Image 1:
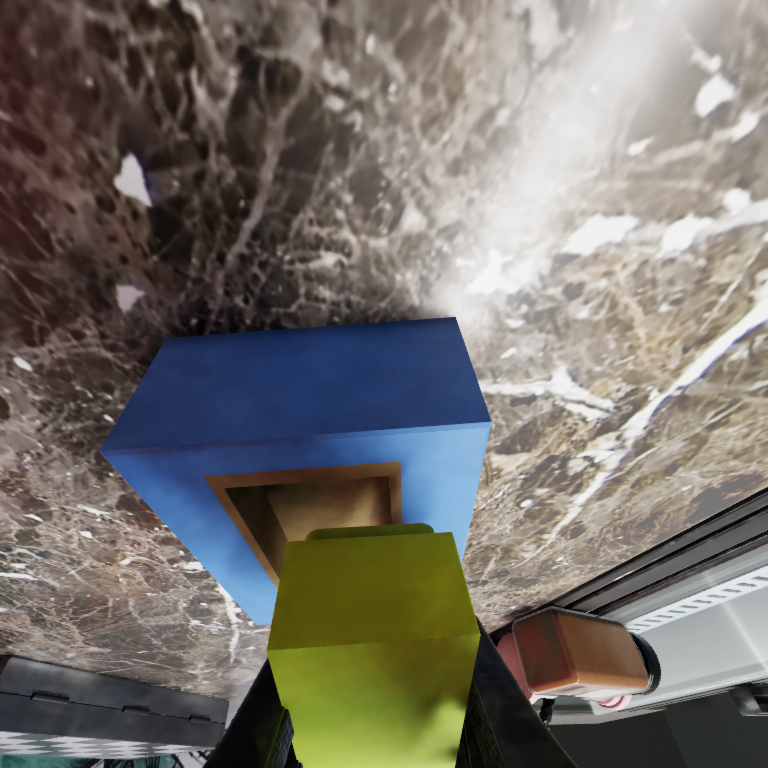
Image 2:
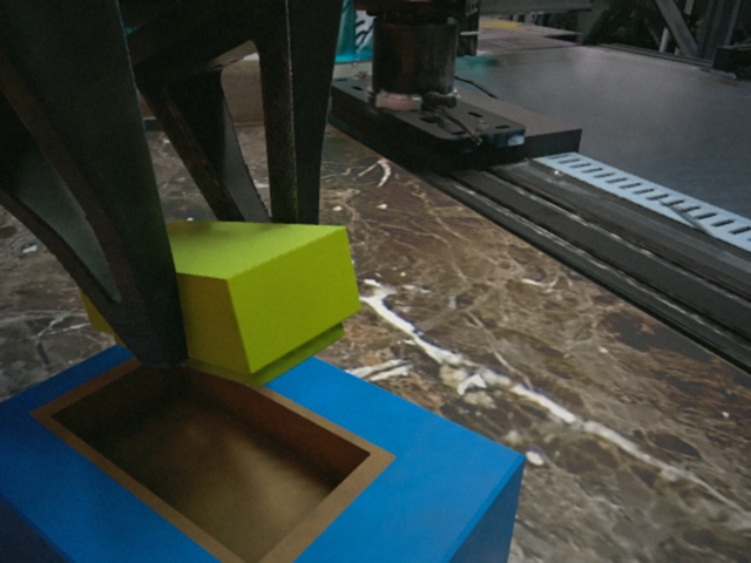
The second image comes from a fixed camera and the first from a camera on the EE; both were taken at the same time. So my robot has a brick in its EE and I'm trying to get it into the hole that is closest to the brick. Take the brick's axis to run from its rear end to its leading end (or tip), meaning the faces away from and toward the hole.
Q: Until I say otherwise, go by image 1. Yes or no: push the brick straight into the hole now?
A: No. Tilt the brick's rear end 15° to the far side, pivoting on its leading end. Twist it 3° counterclockwise, as seen from its rear end. Shift the brick 11.4 mm left and 6.3 mm to the far side. Then guide it straight in.
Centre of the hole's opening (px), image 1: (329, 549)
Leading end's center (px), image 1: (373, 611)
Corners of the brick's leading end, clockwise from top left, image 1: (303, 528), (435, 520), (423, 671), (326, 678)
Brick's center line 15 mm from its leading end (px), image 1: (376, 683)
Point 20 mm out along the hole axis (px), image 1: (325, 631)
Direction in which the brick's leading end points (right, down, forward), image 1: [-0.06, -0.48, 0.88]
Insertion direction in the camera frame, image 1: [-0.06, -0.68, 0.73]
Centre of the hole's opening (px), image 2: (205, 434)
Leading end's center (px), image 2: (223, 339)
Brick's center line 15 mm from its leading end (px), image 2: (206, 279)
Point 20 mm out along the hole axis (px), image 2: (195, 363)
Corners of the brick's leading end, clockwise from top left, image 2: (111, 344), (199, 304), (351, 333), (258, 390)
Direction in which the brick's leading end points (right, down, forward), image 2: [0.17, 0.93, 0.32]
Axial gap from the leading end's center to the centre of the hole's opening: 17.8 mm
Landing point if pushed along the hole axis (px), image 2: (230, 399)
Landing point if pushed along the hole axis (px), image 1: (370, 538)
